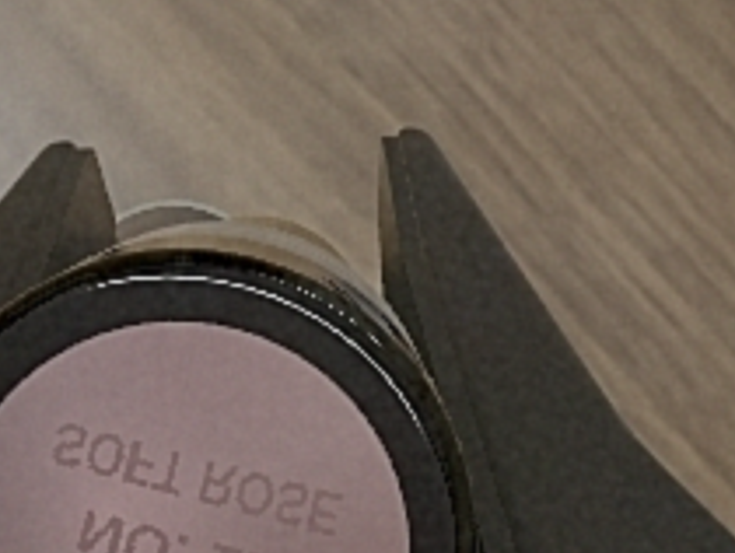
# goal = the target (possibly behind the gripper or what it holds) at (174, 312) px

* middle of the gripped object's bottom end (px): [255, 327]
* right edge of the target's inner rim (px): [279, 312]
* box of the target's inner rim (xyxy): [68, 206, 277, 419]
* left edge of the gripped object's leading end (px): [143, 324]
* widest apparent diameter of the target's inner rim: 215 px
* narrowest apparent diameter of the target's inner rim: 208 px
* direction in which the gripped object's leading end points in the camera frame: [0.02, 0.02, 1.00]
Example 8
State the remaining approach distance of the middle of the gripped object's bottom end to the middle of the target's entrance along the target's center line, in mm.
Can't tell exactly when looking along the axis: about 18 to 32 mm. A look from the side would help.
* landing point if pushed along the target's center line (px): [206, 325]
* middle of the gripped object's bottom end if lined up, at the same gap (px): [218, 311]
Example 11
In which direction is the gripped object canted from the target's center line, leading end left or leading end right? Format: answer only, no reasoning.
right
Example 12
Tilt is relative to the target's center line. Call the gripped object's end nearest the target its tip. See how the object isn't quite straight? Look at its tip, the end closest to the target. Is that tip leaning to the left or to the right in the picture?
Right
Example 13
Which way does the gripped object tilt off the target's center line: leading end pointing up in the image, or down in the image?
up
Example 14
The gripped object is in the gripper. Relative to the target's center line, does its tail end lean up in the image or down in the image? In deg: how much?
down, 6.1°
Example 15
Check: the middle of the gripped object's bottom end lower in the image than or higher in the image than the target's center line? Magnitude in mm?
lower, 1.1 mm
